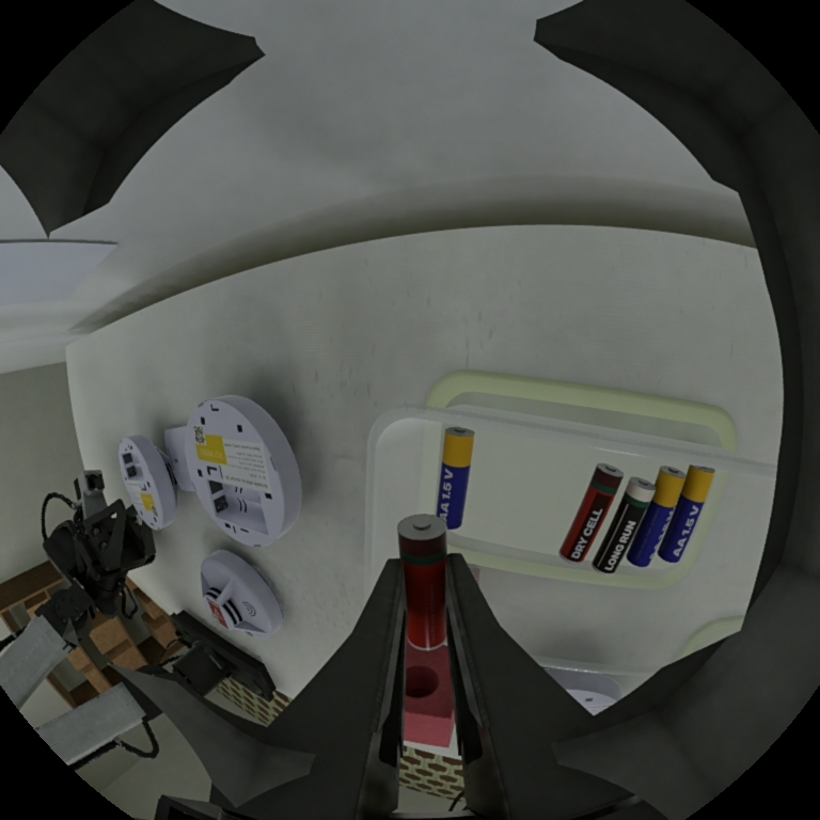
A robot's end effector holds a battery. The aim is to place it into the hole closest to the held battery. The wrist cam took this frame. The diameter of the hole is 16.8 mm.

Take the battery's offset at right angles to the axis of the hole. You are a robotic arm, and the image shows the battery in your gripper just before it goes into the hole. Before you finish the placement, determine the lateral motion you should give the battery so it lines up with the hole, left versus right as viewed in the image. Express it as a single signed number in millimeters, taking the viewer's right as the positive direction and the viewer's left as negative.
-4.3 mm
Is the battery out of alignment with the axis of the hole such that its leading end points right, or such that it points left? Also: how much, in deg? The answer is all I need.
0 deg
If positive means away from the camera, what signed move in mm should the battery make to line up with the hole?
-2.7 mm
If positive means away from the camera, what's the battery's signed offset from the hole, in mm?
+2.7 mm
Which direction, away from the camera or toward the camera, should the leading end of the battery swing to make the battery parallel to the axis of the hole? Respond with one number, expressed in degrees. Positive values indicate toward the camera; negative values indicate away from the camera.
1
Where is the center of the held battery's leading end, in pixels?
(427, 636)
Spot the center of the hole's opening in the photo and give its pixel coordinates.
(417, 681)
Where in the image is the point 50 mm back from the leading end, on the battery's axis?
(422, 522)
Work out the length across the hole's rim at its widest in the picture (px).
42 px
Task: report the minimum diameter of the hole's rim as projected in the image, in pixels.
32 px
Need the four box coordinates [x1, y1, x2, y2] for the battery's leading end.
[407, 622, 446, 650]
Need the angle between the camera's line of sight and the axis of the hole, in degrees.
33 deg
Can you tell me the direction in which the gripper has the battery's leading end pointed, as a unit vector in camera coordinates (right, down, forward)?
[0.05, 0.97, 0.22]
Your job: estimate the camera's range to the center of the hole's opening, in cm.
15.0 cm
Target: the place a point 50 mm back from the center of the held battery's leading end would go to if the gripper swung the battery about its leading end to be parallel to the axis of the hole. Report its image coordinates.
(422, 520)
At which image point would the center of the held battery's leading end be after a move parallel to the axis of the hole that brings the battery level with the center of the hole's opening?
(428, 675)
